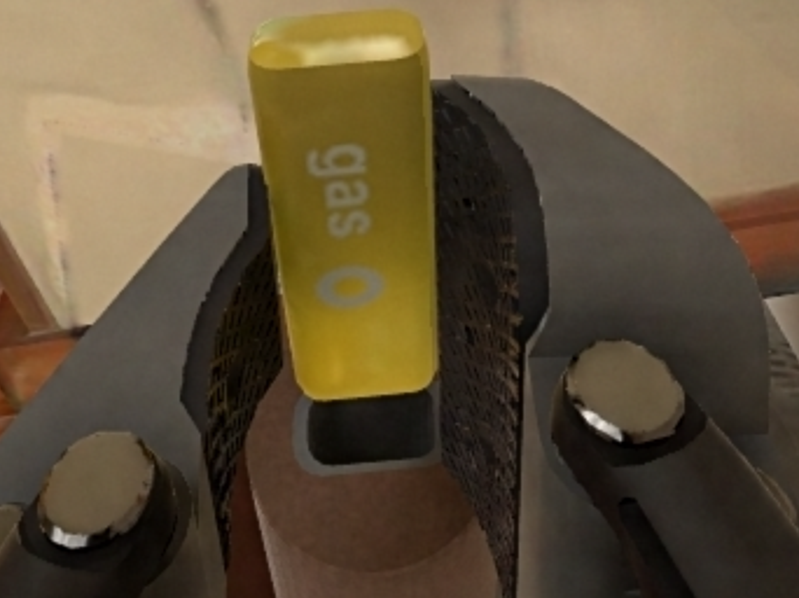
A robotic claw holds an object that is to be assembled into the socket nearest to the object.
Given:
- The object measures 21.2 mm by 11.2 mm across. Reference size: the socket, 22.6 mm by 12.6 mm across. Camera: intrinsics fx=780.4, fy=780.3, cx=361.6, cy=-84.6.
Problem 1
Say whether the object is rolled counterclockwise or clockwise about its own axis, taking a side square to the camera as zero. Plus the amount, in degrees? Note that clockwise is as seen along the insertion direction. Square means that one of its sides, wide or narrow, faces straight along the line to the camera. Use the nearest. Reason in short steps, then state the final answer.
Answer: Across its leading end, its midline runs from (299, 373) to (434, 360)
Square to the camera, that would run from (299, 374) to (434, 358)
So it's rolled about 1° clockwise
Answer: 1° clockwise
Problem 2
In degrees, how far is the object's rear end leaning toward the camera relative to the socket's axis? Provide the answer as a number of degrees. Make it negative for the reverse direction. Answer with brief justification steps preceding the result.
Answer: Leading end at (366, 366)
50 mm back along its center line: (342, 107)
If it were straight, that would be at (342, 109)
The difference has a component of 1.9 px away from the camera
At about 5.46 px/mm, that's 1.9 / 5.46 = 0.3 mm
Its rear end leans asin(0.3 / 50) = 0° that way
Answer: 0
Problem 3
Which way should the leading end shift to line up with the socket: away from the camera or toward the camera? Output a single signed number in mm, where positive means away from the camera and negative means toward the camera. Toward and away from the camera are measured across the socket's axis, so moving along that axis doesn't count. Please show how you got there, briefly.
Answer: Leading end at (366, 366), socket at (372, 423)
Gap along the axis ≈ 25.6 mm
Pushed straight in, it lands at (376, 463)
Its miss has a component of 40.9 px toward the camera
Scale that way ≈ 6.2 px/mm
Offset = 40.9 / 6.2 = 6.6 mm
Answer: 6.6
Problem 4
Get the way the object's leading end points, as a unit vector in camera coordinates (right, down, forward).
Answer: [0.06, 0.89, 0.44]
